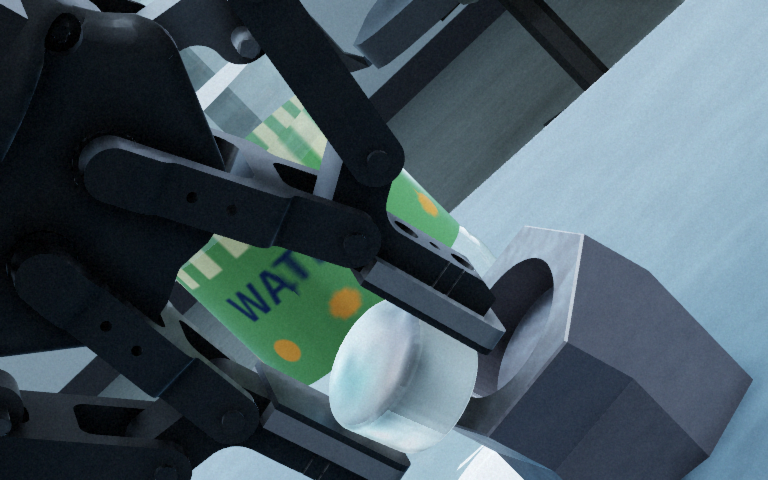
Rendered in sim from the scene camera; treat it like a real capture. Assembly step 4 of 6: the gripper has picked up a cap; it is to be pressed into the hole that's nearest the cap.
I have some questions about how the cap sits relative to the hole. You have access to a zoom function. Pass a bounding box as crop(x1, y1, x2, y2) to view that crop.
crop(290, 80, 690, 480)
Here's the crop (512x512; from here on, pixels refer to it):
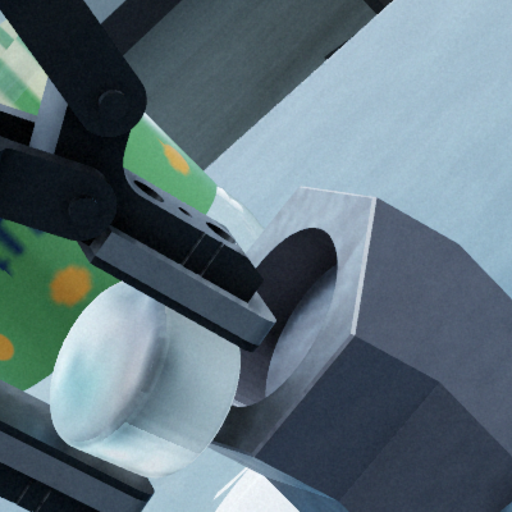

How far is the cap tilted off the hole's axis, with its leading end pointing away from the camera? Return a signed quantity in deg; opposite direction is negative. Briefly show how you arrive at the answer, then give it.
Leading end at (184, 396)
10 mm back along its center line: (141, 375)
If it were straight, that would be at (139, 372)
The difference has a component of 3.1 px closer to the camera
At about 2.39 px/mm, that's 3.1 / 2.39 = 1.3 mm
Its back end leans asin(1.3 / 10) = 7° that way, so its leading end points farther from the camera
Answer: 7

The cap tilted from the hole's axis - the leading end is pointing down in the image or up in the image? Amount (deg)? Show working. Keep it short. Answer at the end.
Leading end at (184, 396)
10 mm back along its center line: (141, 375)
If it were straight, that would be at (139, 372)
The difference has a component of 1.4 px down in the image
At about 5.7 px/mm, that's 1.4 / 5.7 = 0.2 mm
Its back end leans asin(0.2 / 10) = 1° that way, so its leading end points up in the image
Answer: up, 1°

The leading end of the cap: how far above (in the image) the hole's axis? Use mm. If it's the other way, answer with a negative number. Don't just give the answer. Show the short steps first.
Leading end at (184, 396), hole at (275, 316)
Gap along the axis ≈ 12.1 mm
Pushed straight in, it lands at (239, 424)
Its miss has a component of 112.8 px down in the image
Scale that way ≈ 5.57 px/mm
Offset = 112.8 / 5.57 = 20.3 mm
Answer: -20.3

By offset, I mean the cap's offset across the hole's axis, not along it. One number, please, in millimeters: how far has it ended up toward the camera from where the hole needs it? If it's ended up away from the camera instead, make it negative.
+7.4 mm

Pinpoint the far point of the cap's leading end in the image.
(142, 373)

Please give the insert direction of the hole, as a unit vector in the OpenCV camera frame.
[0.81, 0.44, 0.39]

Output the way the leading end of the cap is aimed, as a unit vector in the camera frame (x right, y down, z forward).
[0.76, 0.39, 0.51]
